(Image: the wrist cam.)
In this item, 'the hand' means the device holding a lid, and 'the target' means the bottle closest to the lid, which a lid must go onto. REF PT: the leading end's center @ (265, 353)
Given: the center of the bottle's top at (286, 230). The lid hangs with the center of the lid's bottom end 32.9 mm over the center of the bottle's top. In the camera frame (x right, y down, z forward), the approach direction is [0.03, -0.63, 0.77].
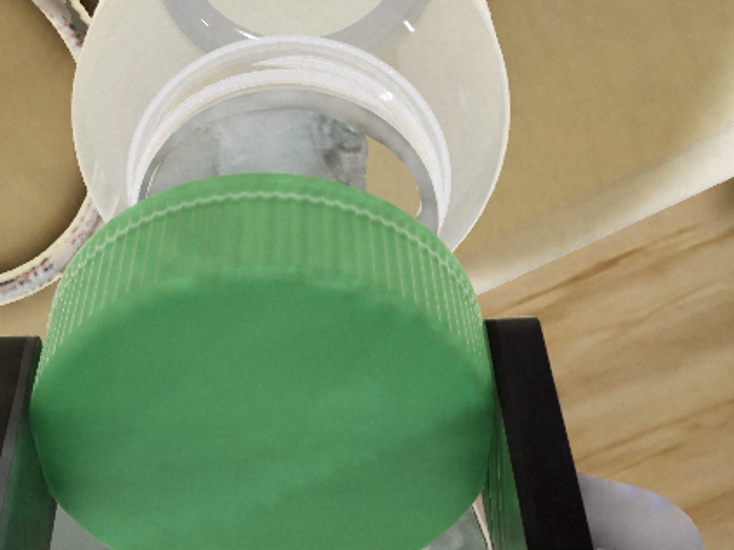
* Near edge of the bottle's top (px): (292, 86)
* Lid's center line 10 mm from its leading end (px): (264, 405)
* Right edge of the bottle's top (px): (440, 236)
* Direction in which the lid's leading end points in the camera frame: [0.02, -0.69, 0.72]
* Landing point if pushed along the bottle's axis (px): (271, 226)
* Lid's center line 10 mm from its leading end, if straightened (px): (263, 400)
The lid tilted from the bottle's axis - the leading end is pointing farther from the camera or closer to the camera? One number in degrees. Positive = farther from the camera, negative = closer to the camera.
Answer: -5
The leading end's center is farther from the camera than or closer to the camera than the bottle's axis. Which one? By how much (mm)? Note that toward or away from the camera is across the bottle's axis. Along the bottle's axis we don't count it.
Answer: 0.7 mm closer
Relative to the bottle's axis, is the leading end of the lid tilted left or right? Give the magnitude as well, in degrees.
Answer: 1° left
